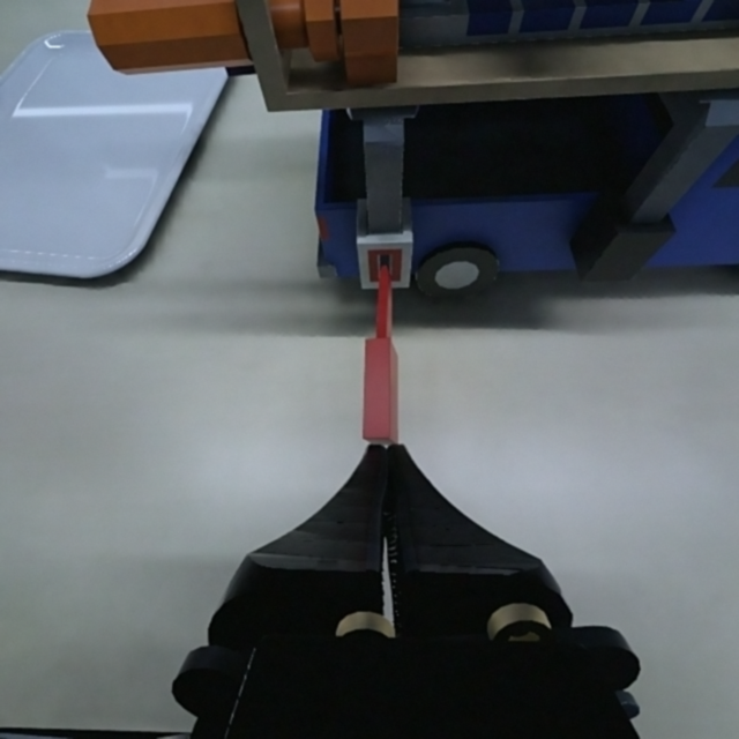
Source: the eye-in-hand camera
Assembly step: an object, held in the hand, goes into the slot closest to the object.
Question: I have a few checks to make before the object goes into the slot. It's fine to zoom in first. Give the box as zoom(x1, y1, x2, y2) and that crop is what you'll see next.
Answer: zoom(320, 240, 450, 370)
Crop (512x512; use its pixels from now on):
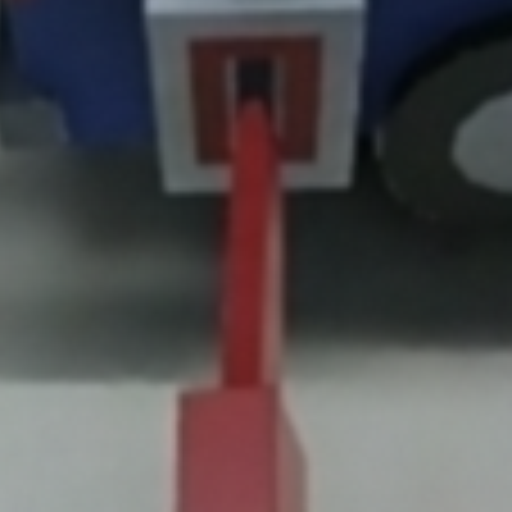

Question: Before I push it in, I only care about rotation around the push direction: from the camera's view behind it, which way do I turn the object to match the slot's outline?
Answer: Clockwise

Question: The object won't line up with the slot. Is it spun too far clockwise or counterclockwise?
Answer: It's spun 11° too far counterclockwise.

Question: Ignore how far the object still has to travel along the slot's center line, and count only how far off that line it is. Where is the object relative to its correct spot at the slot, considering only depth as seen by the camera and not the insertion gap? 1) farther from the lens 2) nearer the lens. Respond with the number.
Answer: 2

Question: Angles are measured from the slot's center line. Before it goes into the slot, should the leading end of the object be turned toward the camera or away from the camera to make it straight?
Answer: away

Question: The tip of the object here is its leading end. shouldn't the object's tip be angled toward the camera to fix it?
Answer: no

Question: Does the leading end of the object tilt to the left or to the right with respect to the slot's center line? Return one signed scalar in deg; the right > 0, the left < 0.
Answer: 1

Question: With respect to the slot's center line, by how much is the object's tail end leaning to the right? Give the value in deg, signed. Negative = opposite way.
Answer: -1

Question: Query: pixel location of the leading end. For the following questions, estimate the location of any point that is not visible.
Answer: (258, 115)

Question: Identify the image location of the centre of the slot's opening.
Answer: (255, 103)

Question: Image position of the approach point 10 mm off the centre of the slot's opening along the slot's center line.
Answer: (257, 180)

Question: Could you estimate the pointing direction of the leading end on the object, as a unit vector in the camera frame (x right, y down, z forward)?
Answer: [0.02, -0.95, 0.32]

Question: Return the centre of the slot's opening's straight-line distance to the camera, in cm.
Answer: 16.1 cm

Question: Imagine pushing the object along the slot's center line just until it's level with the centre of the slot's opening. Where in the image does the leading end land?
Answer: (257, 87)

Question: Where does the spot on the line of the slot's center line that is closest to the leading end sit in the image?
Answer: (256, 131)
